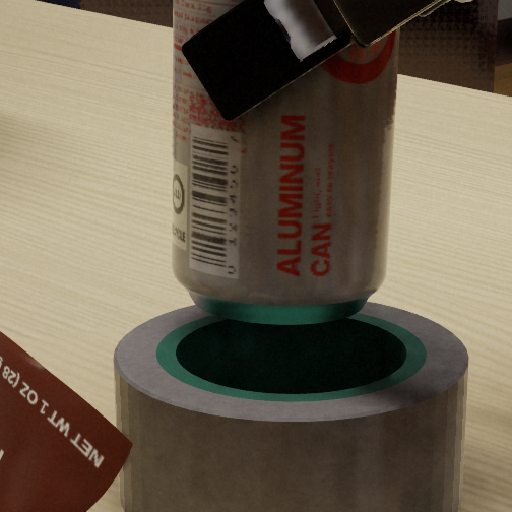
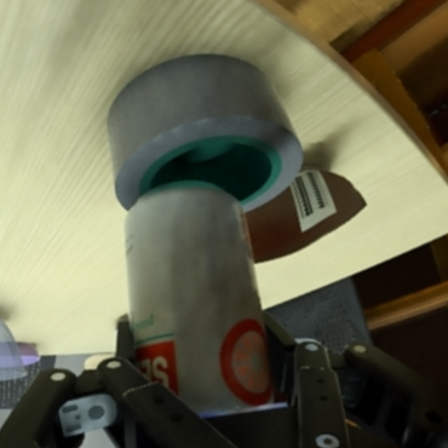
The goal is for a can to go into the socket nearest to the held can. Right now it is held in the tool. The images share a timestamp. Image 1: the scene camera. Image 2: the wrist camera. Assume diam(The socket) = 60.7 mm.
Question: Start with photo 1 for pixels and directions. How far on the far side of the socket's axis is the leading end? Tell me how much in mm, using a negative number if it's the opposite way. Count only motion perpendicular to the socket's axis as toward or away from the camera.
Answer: +16.9
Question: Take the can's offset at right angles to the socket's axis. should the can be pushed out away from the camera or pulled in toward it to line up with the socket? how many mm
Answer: pulled in toward the camera, 16.9 mm
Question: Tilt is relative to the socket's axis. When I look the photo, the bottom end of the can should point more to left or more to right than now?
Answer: right
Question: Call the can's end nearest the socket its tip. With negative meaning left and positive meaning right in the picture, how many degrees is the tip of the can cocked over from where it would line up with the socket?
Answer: -2°
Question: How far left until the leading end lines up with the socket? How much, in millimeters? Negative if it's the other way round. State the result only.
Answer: -3.6
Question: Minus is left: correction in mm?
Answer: 3.6 mm
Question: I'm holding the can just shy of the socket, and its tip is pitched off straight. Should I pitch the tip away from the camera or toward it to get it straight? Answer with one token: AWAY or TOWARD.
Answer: AWAY
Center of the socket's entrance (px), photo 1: (291, 351)
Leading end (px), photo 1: (278, 301)
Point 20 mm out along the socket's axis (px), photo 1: (291, 278)
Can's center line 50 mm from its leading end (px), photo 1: (284, 115)
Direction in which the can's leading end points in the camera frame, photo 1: [-0.04, 0.93, 0.38]
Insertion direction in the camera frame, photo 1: [-0.01, 0.90, 0.43]
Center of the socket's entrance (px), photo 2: (211, 181)
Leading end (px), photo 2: (181, 206)
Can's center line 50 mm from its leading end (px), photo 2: (194, 306)
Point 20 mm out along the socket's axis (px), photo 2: (221, 218)
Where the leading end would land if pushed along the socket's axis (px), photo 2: (178, 192)
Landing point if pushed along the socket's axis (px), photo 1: (278, 329)
